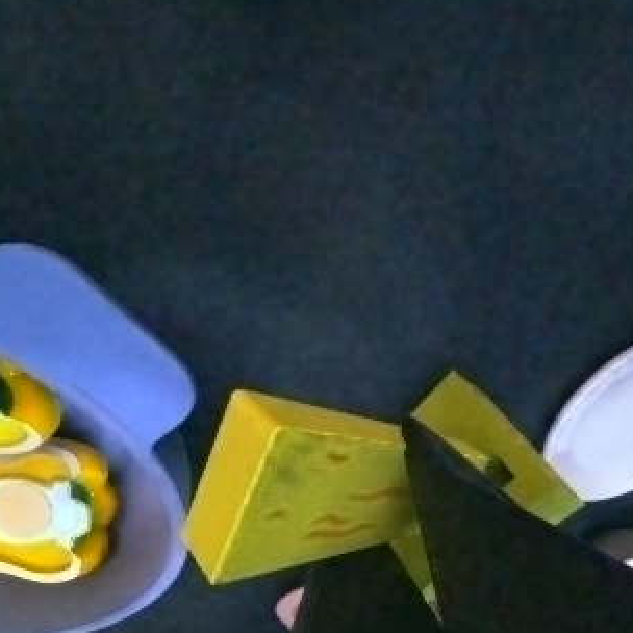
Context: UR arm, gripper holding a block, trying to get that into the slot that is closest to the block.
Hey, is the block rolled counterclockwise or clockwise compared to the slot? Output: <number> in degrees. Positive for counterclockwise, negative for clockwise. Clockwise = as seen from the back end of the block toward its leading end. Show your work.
Across its leading end, its midline runs from [433, 517] to [476, 449]
Matched to the slot, that would run from [426, 510] to [484, 456]
So it's rolled about 15° counterclockwise
=> +15
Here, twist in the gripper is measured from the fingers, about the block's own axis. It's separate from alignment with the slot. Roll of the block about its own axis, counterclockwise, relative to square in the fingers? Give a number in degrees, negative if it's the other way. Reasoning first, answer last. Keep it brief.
Across its leading end, its midline runs from [433, 517] to [476, 449]
Square in the fingers, that would run from [426, 510] to [484, 456]
So it's rolled about 15° counterclockwise
=> +15
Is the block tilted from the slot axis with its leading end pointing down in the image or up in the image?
up
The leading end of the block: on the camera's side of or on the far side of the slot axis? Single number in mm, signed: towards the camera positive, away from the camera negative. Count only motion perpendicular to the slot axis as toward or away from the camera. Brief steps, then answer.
Leading end at [454, 484], slot at [468, 490]
Gap along the axis ≈ 5.0 mm
Pushed straight in, it lands at [462, 488]
Its miss has a component of 7.0 px away from the camera
Scale that way ≈ 2.79 px/mm
Offset = 7.0 / 2.79 = 2.5 mm
=> -2.5
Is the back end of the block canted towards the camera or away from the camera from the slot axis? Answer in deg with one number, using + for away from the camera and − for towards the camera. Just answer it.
-13
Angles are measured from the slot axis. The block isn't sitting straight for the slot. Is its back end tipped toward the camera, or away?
Toward
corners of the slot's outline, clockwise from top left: [429, 502], [490, 447], [515, 476], [447, 533]
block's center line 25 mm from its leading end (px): [413, 485]
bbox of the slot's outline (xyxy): [429, 447, 515, 533]
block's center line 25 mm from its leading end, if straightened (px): [403, 461]
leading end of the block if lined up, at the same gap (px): [460, 487]
